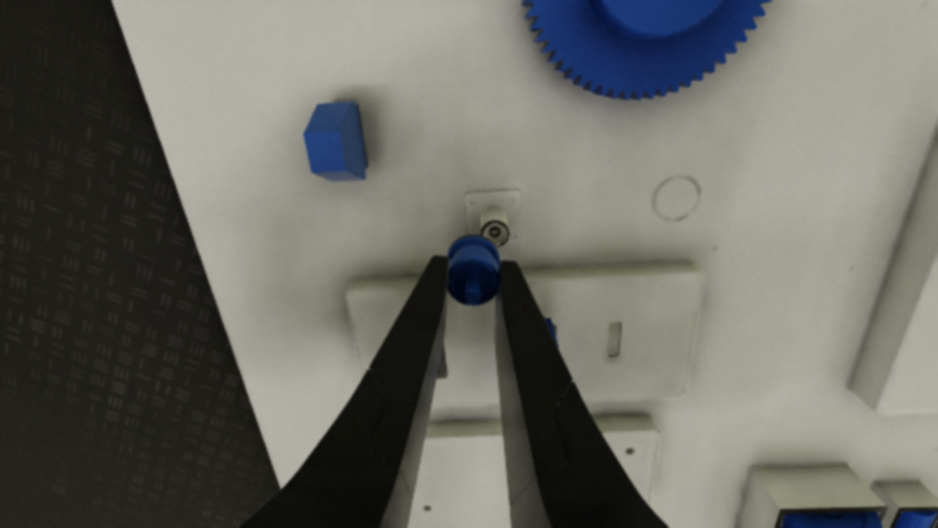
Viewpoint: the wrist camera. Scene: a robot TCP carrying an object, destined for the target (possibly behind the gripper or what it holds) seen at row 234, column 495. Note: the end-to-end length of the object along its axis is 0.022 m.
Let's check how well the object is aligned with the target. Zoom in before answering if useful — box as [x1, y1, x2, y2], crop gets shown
[410, 180, 560, 330]
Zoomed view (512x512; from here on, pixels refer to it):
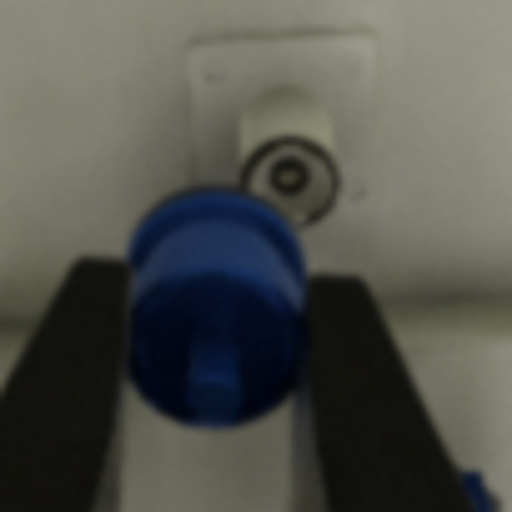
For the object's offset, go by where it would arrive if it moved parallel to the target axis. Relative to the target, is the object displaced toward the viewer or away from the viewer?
Away from the viewer
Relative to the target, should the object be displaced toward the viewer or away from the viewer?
Toward the viewer
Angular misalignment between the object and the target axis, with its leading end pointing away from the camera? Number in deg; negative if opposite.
-1
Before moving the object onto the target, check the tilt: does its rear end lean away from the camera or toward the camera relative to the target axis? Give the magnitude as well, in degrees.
Away, 1°
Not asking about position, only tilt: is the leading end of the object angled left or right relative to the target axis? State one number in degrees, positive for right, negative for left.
-1
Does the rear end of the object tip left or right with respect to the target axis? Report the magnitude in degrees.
Right, 1°
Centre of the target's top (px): (290, 185)
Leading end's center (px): (215, 265)
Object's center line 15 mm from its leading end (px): (214, 351)
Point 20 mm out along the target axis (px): (298, 281)
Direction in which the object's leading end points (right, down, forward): [0.01, -0.43, 0.90]
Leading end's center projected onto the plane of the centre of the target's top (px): (216, 234)
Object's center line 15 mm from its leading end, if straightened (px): (211, 347)
